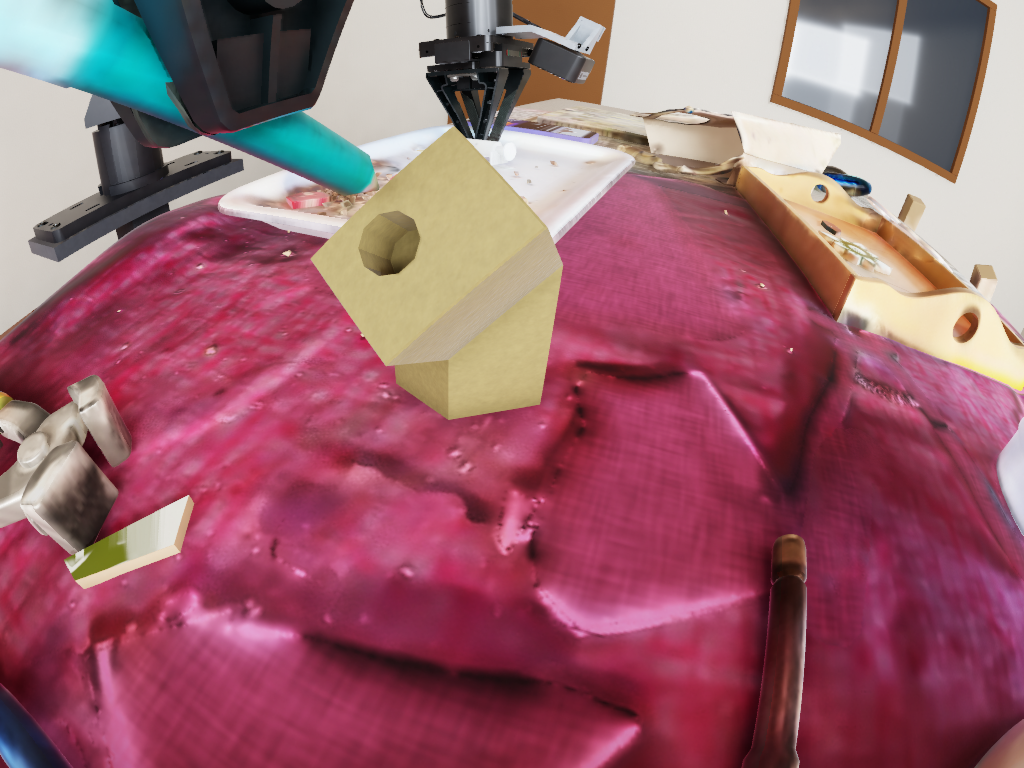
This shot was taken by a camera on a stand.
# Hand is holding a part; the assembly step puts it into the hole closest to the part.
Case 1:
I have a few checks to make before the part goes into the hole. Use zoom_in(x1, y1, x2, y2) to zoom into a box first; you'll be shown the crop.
zoom_in(300, 110, 540, 350)
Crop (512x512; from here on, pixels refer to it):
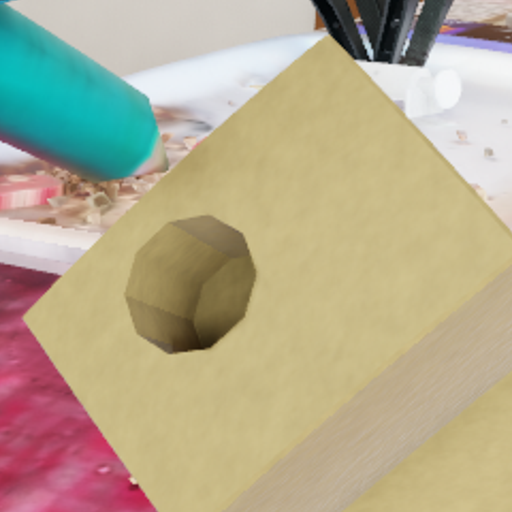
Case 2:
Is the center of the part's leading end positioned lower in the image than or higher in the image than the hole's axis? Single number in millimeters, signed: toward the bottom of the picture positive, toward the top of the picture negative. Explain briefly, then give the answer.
Leading end at (164, 166), hole at (188, 283)
Gap along the axis ≈ 9.6 mm
Pushed straight in, it lands at (213, 200)
Its miss has a component of 81.2 px toward the top of the picture
Scale that way ≈ 11.21 px/mm
Offset = 81.2 / 11.21 = 7.2 mm
=> -7.2
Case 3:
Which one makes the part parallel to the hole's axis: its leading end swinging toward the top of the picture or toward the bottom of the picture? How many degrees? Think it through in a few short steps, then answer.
Leading end at (164, 166)
10 mm back along its center line: (102, 132)
If it were straight, that would be at (101, 124)
The difference has a component of 7.8 px toward the bottom of the picture
At about 13.41 px/mm, that's 7.8 / 13.41 = 0.6 mm
Its back end leans asin(0.6 / 10) = 3° that way, so its leading end points toward the top of the picture
=> 3° down
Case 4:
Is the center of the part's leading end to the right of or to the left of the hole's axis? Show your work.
Leading end at (164, 166), hole at (188, 283)
Gap along the axis ≈ 9.6 mm
Pushed straight in, it lands at (213, 200)
Its miss has a component of 22.2 px to the right
Scale that way ≈ 10.73 px/mm
Offset = 22.2 / 10.73 = 2.1 mm
=> right
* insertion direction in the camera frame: [0.18, -0.08, 0.98]
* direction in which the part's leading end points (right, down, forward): [0.17, -0.14, 0.98]
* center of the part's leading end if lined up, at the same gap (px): (136, 259)
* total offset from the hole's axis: 7.5 mm
